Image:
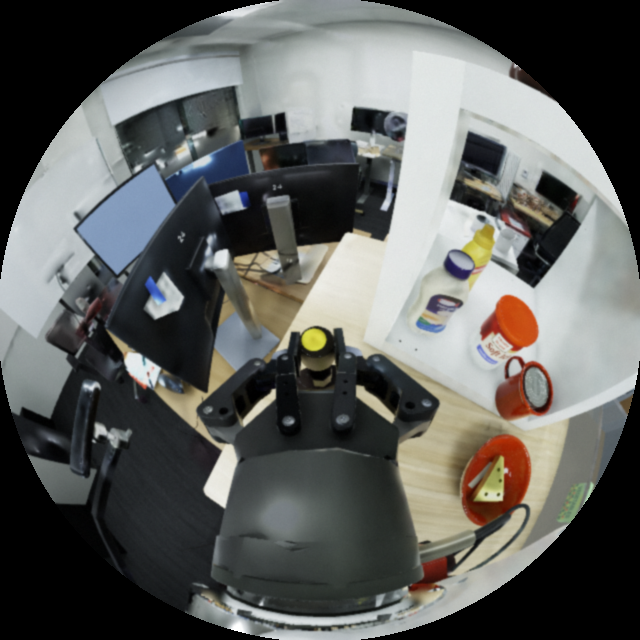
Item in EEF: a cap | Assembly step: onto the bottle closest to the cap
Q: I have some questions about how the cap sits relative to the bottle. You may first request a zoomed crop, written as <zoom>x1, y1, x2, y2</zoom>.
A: <zoom>270, 330, 370, 430</zoom>
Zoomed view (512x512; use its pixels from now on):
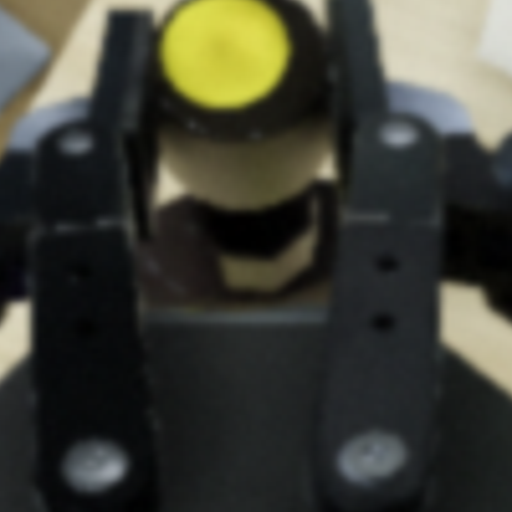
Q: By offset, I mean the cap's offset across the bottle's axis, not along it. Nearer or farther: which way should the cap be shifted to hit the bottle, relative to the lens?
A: Nearer
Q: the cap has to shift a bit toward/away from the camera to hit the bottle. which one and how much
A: toward, 3.2 mm
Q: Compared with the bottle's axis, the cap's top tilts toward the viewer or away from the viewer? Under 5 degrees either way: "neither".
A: neither
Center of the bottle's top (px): (252, 200)
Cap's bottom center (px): (244, 122)
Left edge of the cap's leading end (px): (152, 132)
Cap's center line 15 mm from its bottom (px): (240, 86)
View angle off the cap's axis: 23 degrees
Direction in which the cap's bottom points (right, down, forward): [0.03, 0.52, 0.85]
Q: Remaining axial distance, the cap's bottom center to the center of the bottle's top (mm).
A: Unclear from this far: roughly 29 to 52 mm. A closer look would help.
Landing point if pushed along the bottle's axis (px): (252, 185)
